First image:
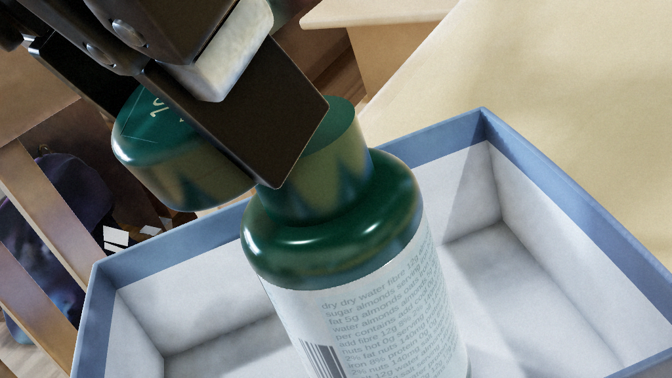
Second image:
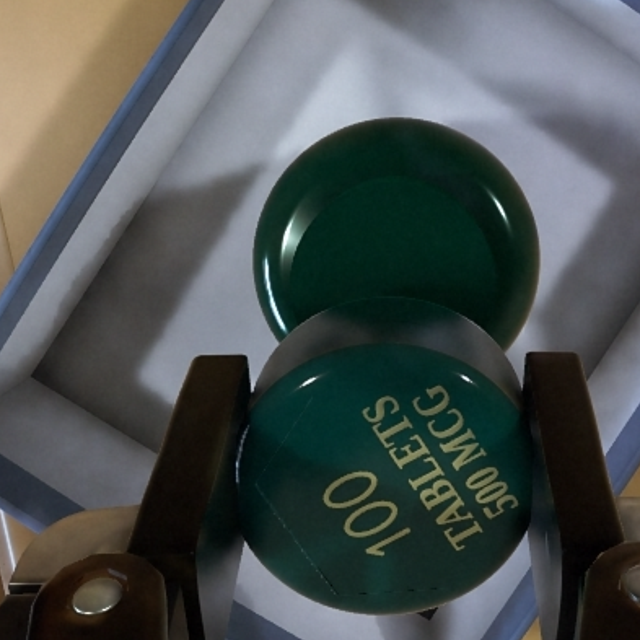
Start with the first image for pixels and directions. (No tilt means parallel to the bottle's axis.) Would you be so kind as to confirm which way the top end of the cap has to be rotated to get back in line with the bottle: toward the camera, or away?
Away

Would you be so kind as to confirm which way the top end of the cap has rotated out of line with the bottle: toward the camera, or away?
Toward

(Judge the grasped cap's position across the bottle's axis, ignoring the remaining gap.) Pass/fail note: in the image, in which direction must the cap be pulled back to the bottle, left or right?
Right

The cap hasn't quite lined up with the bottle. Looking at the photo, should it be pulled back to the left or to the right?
It should be pulled back to the right.

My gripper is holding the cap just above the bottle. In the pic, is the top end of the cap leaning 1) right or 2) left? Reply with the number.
2

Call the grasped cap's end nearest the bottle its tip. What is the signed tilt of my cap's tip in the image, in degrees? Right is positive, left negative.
11°

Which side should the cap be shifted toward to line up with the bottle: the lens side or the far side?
the far side

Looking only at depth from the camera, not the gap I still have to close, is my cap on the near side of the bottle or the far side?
It's on the near side.

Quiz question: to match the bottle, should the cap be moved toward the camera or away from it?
Away from it
